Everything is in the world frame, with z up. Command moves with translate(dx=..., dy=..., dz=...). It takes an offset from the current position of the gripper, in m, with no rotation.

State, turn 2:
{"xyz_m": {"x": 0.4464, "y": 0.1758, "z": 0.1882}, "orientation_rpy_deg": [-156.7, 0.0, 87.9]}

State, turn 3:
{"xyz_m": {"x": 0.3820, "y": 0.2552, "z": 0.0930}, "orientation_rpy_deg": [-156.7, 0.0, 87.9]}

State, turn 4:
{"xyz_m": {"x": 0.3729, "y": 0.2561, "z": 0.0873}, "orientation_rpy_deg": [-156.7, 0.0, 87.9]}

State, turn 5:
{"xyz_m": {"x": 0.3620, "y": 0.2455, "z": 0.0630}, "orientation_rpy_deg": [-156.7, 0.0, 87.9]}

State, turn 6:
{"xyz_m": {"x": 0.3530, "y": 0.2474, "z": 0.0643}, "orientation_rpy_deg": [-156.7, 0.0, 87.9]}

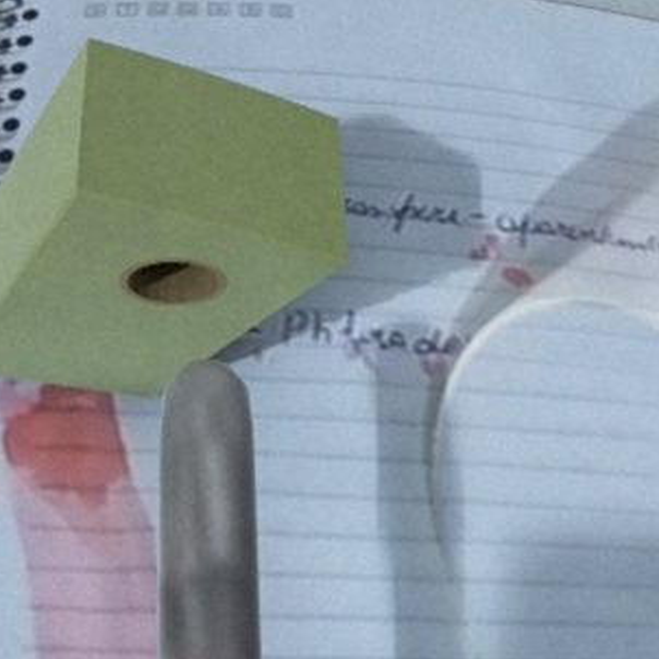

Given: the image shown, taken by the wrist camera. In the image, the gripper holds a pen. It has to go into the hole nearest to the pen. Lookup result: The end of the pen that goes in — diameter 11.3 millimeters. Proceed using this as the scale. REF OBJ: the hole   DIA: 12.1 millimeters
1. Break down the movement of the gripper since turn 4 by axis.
{"x": -0.0199, "y": -0.0087, "z": -0.0230}
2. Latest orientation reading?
[-156.7, 0.0, 87.9]
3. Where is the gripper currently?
{"x": 0.3530, "y": 0.2474, "z": 0.0643}
